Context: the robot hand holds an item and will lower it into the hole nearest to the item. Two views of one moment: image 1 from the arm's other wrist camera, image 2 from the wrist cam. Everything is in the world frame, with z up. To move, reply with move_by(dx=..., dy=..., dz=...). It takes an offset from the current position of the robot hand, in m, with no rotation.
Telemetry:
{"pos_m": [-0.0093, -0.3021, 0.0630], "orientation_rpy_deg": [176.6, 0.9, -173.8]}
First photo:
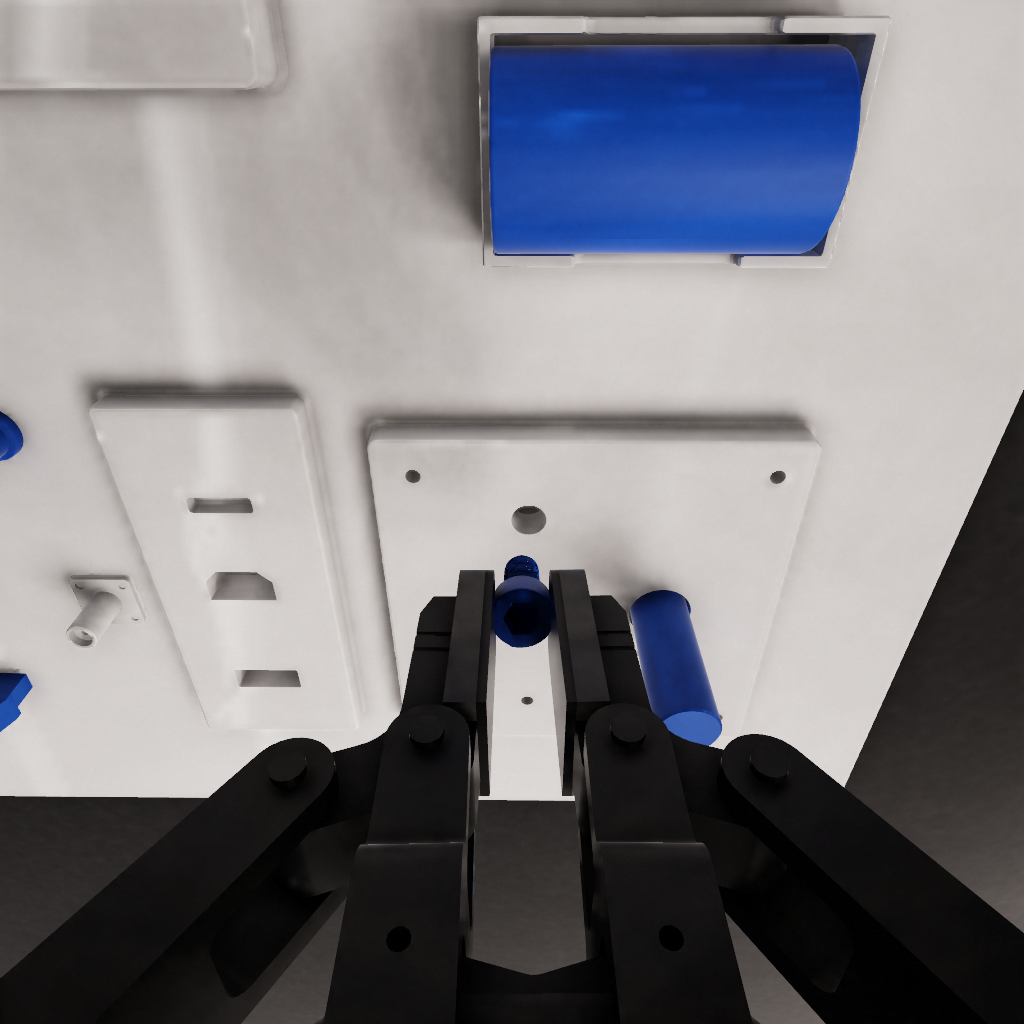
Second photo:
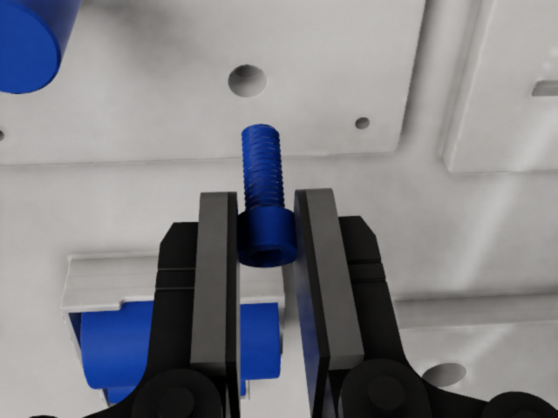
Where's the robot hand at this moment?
[-0.0093, -0.3021, 0.0630]
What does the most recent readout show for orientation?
[176.6, 0.9, -173.8]
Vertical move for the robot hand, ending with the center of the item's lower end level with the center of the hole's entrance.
move_by(dx=0.0000, dy=0.0000, dz=-0.0207)
